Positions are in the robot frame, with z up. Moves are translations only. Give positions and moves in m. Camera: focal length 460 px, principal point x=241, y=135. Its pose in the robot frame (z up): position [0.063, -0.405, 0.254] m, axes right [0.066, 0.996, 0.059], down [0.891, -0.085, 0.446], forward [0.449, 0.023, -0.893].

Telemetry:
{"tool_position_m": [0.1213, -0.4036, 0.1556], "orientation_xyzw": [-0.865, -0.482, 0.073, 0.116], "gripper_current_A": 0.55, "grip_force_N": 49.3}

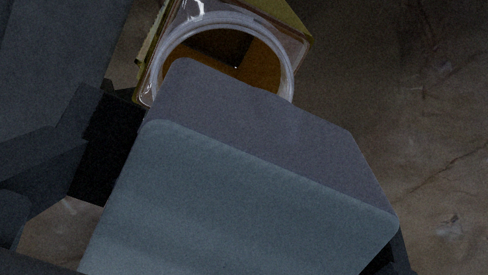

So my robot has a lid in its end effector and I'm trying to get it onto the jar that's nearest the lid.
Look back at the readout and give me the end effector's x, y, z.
[0.1213, -0.4036, 0.1556]
